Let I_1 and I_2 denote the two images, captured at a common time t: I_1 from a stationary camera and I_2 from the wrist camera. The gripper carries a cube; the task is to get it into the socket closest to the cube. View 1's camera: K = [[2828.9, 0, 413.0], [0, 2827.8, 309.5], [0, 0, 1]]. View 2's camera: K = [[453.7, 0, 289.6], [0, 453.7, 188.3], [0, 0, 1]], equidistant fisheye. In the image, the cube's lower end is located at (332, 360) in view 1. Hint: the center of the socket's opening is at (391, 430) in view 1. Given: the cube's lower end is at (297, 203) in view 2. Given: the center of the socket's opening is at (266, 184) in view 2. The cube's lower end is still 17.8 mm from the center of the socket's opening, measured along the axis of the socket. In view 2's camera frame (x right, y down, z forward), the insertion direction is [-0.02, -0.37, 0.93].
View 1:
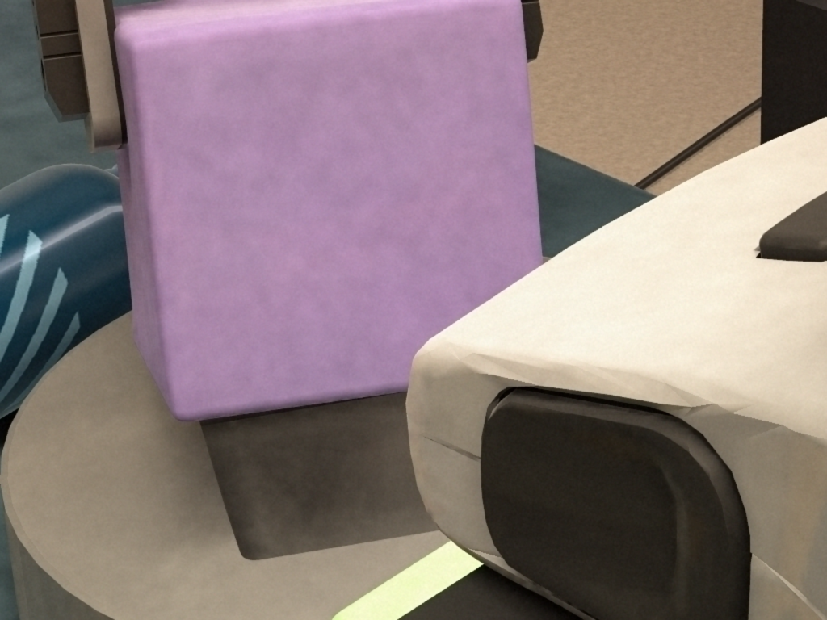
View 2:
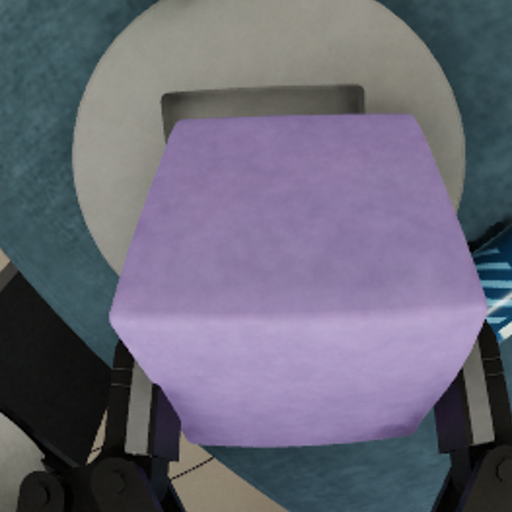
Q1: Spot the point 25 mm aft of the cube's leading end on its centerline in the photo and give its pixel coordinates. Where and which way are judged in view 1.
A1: (319, 233)

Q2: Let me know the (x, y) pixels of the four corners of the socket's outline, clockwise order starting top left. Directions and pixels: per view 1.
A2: (181, 367), (521, 314), (621, 499), (243, 563)

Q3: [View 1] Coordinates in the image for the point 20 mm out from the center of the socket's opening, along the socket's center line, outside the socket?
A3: (386, 343)

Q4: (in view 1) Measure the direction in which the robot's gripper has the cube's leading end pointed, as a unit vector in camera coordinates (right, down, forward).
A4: [0.09, 0.97, 0.21]

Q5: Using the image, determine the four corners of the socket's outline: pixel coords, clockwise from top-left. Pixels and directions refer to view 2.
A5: (159, 93), (365, 83), (361, 264), (183, 270)

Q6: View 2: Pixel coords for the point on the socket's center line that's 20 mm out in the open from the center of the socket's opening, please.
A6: (264, 206)

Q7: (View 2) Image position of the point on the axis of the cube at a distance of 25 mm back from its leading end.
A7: (298, 260)

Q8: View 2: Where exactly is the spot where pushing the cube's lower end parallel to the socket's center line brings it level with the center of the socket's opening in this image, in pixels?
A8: (295, 184)

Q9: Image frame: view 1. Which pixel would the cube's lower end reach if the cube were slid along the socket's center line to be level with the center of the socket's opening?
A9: (338, 438)

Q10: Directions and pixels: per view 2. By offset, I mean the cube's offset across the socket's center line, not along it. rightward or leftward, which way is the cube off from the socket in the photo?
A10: rightward

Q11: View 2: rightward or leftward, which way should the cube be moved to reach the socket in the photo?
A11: leftward

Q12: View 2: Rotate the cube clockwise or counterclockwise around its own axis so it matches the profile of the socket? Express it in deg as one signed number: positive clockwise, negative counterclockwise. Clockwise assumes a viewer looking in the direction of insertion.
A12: 0

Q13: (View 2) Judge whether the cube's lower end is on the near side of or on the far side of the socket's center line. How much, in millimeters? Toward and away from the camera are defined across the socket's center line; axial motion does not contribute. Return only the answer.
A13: 0.3 mm to the near side

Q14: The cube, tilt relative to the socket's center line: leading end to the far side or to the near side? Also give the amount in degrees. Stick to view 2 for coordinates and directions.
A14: 18° to the near side

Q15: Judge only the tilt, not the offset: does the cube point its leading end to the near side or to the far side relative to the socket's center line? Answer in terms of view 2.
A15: Near side
